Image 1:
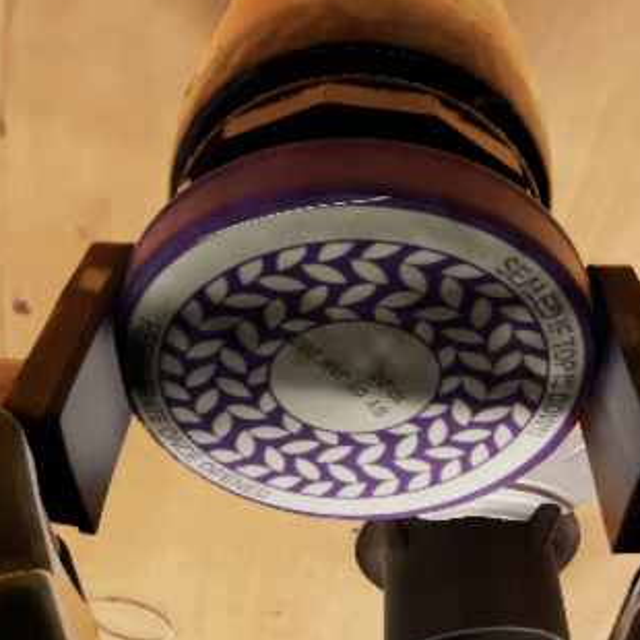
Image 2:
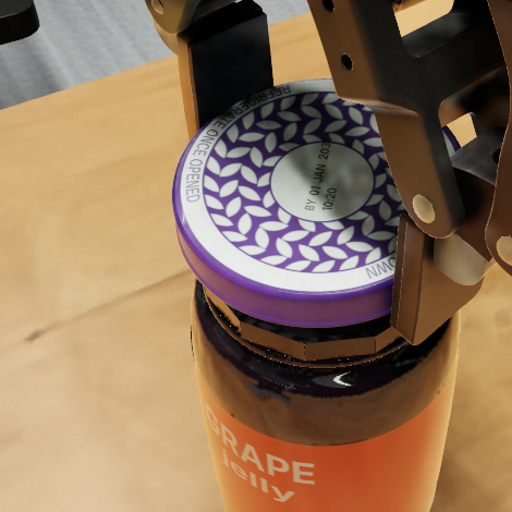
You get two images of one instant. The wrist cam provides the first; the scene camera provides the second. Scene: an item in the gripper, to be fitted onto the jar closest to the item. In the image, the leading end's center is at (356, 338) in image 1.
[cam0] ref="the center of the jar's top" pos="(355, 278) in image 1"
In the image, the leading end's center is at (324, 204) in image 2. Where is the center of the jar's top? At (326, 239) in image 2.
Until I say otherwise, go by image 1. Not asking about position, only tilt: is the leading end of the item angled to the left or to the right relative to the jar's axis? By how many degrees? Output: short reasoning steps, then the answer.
Leading end at (356, 338)
10 mm back along its center line: (354, 389)
If it were straight, that would be at (353, 386)
The difference has a component of 0.9 px to the right
At about 7.58 px/mm, that's 0.9 / 7.58 = 0.1 mm
Its tail end leans asin(0.1 / 10) = 1° that way, so its leading end points to the left
Answer: Left, 1 degree
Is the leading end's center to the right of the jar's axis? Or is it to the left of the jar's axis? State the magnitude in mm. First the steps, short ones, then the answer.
Leading end at (356, 338), jar at (355, 278)
Gap along the axis ≈ 13.2 mm
Pushed straight on, it lands at (359, 283)
Its miss has a component of 3.5 px to the right
Scale that way ≈ 6.48 px/mm
Offset = 3.5 / 6.48 = 0.5 mm
Answer: Right, 0.5 mm
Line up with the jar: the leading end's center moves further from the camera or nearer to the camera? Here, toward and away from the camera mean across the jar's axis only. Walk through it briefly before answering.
Image 1: leading end at (356, 338), jar at (355, 278)
Image 2: leading end at (324, 204), jar at (326, 239)
Let g be the gap along the axis, d the offset away from image 1's camera, and s the offset to the right in image 1
s ≈ 0.5 mm
In image 1 it looks 8.5 mm out along the axis: 0.6 g + 0.8 d = 8.5
In image 2 it looks 8.0 mm out along the axis: 0.66 g - 0.48 d - 0.58 s = 8.0
Solving: g = 13.1 mm, d = 0.8 mm
Answer: Nearer
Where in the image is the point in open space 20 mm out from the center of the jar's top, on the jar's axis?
(350, 365)
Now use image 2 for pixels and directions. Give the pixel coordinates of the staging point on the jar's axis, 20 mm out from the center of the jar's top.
(325, 181)
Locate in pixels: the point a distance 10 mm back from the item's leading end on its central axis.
(322, 175)
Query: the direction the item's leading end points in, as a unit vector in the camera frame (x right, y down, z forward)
[-0.01, 0.66, 0.75]
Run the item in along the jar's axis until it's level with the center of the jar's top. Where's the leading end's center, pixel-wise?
(325, 242)
